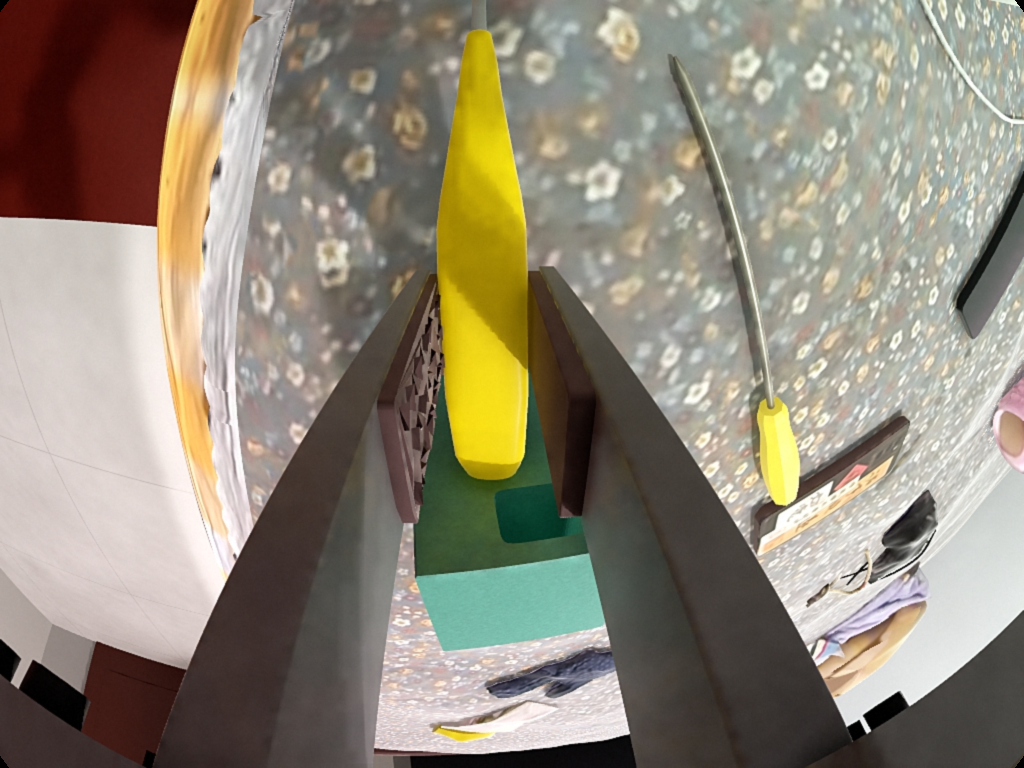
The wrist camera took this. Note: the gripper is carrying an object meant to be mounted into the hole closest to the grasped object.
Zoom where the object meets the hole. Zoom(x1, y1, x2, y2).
zoom(330, 210, 760, 640)
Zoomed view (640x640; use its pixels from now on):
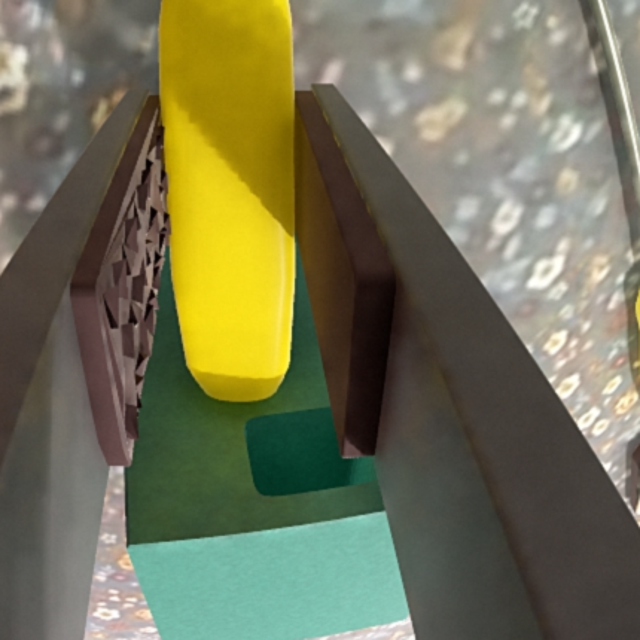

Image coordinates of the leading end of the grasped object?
[240, 383]

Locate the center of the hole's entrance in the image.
[311, 448]

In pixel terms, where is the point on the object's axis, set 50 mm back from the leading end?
[229, 93]

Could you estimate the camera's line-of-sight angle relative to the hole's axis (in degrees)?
37°

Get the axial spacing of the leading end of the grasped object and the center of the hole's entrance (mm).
2 mm

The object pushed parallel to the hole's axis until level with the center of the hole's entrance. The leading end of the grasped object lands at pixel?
[240, 390]

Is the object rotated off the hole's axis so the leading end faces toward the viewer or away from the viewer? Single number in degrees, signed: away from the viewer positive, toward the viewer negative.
-10

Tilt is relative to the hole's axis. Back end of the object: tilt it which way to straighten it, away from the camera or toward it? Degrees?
Toward the camera, 10°

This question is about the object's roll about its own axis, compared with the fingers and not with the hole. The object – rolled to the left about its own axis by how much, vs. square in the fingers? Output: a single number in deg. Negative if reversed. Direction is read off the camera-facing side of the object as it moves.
5

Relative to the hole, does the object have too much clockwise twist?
Yes.

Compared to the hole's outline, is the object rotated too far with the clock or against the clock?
with

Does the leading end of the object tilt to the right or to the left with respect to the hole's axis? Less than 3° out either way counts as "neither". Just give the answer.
neither

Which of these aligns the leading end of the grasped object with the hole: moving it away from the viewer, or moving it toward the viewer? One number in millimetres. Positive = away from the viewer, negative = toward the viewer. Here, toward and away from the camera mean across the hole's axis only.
-13
